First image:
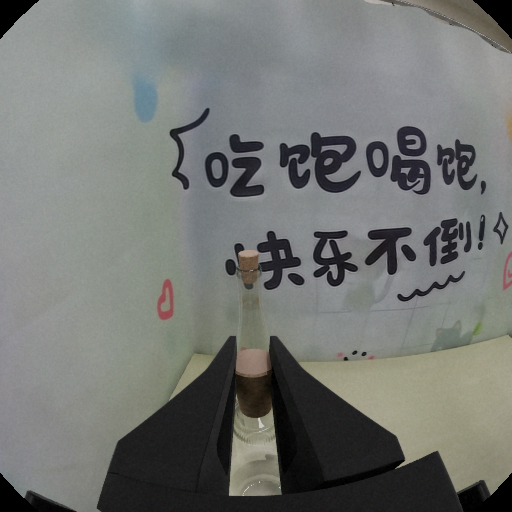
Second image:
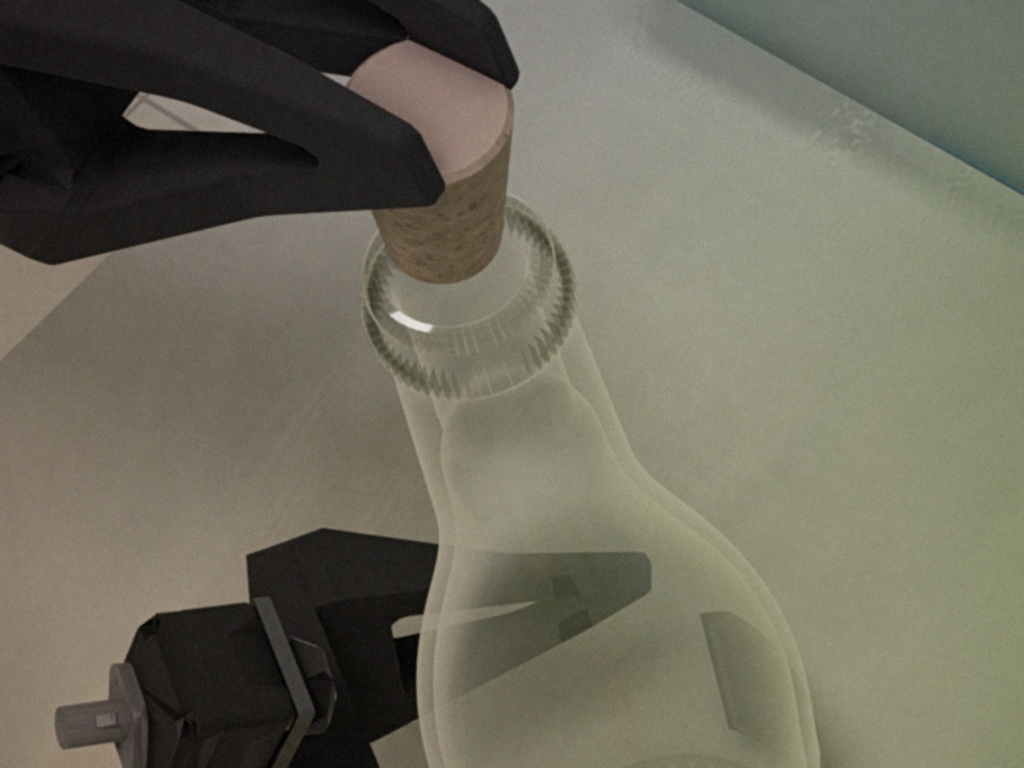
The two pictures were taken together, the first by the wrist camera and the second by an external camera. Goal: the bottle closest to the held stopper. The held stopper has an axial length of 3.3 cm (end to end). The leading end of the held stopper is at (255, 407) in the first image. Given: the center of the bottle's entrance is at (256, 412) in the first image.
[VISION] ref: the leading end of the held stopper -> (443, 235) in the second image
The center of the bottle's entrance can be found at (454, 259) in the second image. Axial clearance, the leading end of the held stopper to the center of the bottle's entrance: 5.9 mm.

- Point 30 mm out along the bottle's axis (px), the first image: (253, 380)
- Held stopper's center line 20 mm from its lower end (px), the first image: (254, 381)
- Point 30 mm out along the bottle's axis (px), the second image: (410, 133)
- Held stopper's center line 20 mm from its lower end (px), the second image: (433, 161)
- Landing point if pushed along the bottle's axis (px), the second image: (451, 258)
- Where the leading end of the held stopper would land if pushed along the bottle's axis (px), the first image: (256, 413)
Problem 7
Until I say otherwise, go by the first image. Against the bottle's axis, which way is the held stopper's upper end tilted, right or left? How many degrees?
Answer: 1° right
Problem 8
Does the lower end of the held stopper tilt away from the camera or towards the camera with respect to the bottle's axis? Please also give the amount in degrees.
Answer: 9° towards
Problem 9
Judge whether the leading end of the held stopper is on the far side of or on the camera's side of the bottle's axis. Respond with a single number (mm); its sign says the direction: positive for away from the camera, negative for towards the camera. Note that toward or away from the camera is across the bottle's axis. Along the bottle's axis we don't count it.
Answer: -0.4
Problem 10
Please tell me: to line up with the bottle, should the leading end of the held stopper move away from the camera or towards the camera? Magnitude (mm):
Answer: 0.4 mm away
